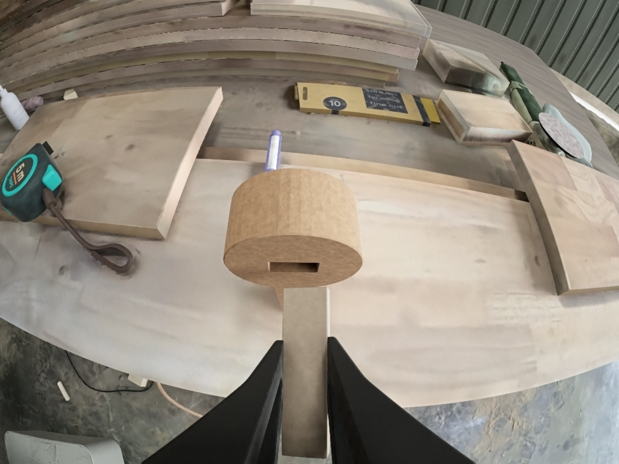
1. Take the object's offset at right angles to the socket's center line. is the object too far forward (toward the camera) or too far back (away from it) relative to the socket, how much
too far back, 1.9 mm

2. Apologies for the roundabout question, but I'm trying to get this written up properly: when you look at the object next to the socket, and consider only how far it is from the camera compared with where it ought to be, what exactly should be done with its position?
Move it closer to the camera

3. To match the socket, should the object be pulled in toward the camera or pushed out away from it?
Pulled in

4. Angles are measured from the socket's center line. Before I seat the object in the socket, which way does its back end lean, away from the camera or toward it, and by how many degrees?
Away from the camera, by 7 degrees.

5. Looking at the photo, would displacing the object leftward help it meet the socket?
Yes

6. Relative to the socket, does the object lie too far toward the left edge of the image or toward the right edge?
It lies too far toward the right edge.
